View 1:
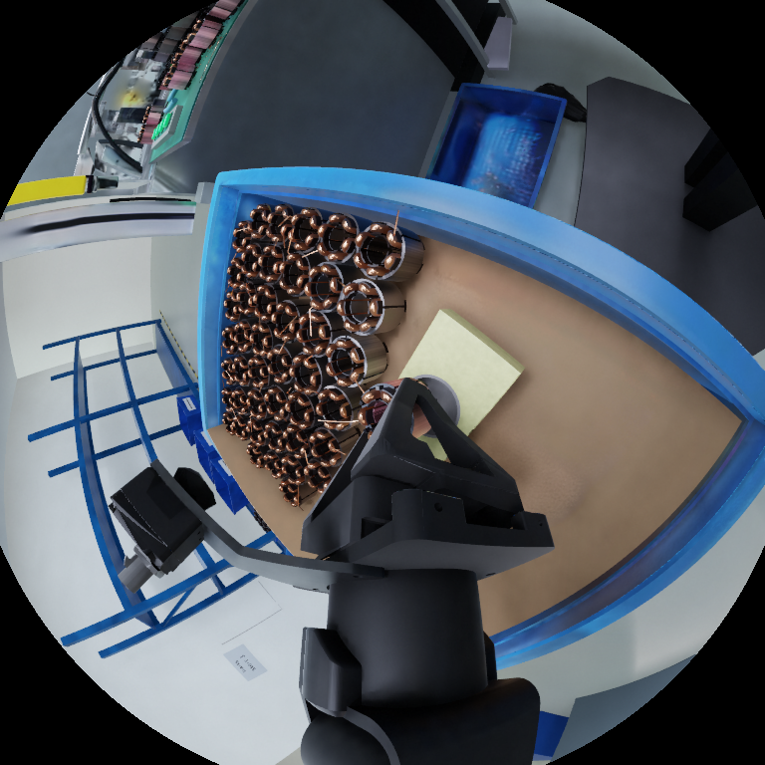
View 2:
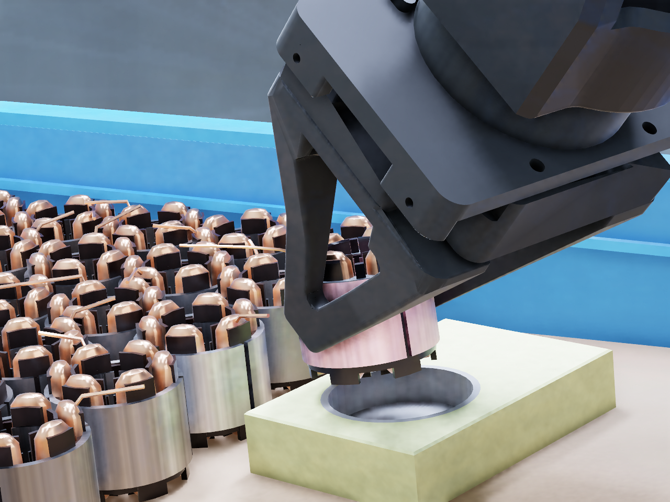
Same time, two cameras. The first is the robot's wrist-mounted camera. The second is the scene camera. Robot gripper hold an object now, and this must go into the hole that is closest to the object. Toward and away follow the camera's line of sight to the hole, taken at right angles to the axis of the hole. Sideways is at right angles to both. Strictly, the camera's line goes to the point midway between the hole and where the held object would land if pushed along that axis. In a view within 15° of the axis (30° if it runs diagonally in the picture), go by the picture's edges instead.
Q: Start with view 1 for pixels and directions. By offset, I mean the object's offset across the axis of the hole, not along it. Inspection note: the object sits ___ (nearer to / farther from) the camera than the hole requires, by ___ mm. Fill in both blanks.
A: Farther from, 4 mm

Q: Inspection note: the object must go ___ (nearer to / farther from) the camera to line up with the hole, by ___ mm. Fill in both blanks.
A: Nearer to, 4 mm

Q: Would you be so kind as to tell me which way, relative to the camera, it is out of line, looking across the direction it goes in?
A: Away from the camera

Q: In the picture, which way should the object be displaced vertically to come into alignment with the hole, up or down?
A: Down

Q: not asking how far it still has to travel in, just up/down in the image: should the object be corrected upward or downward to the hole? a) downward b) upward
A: a

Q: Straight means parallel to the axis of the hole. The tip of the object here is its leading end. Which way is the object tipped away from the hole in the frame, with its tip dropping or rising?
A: dropping
